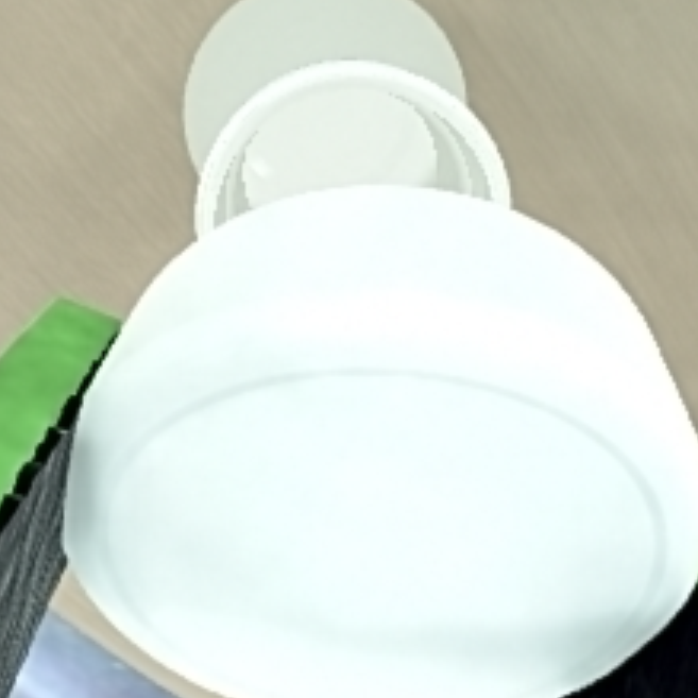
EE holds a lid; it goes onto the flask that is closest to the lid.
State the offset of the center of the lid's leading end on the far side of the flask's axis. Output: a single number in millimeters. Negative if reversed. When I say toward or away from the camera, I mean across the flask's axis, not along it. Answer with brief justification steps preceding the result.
Leading end at (386, 443), flask at (354, 229)
Gap along the axis ≈ 39.5 mm
Pushed straight on, it lands at (357, 296)
Its miss has a component of 66.2 px farther from the camera
Scale that way ≈ 6.48 px/mm
Offset = 66.2 / 6.48 = 10.2 mm
=> 10.2

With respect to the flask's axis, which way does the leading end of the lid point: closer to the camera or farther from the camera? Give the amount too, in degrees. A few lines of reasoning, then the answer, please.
Leading end at (386, 443)
10 mm back along its center line: (382, 519)
If it were straight, that would be at (399, 505)
The difference has a component of 11.8 px farther from the camera
At about 8.8 px/mm, that's 11.8 / 8.8 = 1.3 mm
Its rear end leans asin(1.3 / 10) = 7° that way, so its leading end points closer to the camera
=> closer, 7°

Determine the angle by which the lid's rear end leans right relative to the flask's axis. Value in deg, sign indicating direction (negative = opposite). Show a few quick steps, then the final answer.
Leading end at (386, 443)
10 mm back along its center line: (382, 519)
If it were straight, that would be at (399, 505)
The difference has a component of 19.8 px left
At about 11.51 px/mm, that's 19.8 / 11.51 = 1.7 mm
Its rear end leans asin(1.7 / 10) = 10° that way, so its leading end points right
=> -10

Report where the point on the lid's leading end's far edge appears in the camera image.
(428, 599)

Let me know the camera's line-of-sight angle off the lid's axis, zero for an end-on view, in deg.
43°

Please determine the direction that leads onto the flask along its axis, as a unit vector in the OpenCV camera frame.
[-0.11, -0.41, 0.91]

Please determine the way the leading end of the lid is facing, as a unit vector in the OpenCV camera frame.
[0.04, -0.55, 0.83]
